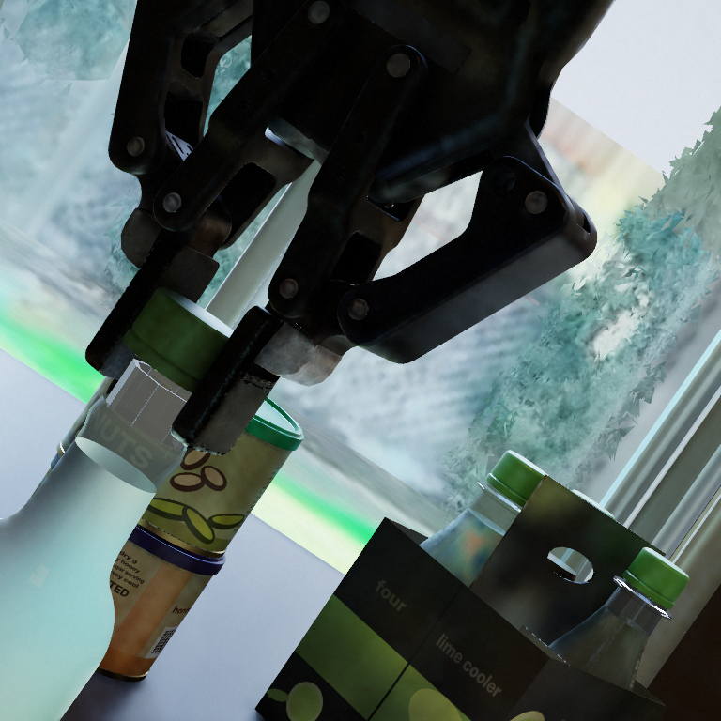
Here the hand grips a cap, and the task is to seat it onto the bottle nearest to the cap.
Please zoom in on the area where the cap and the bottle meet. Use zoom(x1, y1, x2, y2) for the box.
zoom(80, 290, 230, 440)
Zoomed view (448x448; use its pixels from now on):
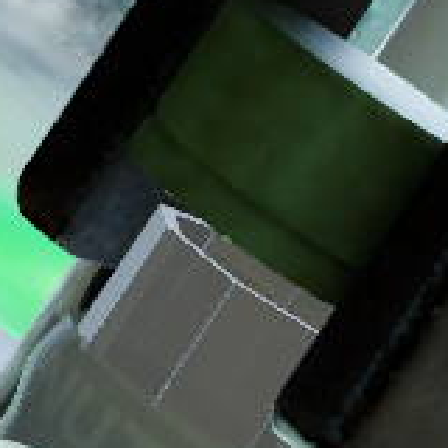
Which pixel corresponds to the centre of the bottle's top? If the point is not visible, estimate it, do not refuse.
(270, 281)
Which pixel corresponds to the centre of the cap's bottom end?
(266, 239)
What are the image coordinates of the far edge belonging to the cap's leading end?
(279, 222)
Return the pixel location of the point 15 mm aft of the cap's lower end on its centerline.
(370, 89)
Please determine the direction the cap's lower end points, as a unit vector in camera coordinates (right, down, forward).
[-0.57, 0.82, 0.07]
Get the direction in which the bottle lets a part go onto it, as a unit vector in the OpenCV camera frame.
[-0.56, 0.82, 0.08]
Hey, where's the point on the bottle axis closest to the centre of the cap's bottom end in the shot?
(289, 253)
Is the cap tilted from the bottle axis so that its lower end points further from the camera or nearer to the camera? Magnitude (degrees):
Nearer, 1°
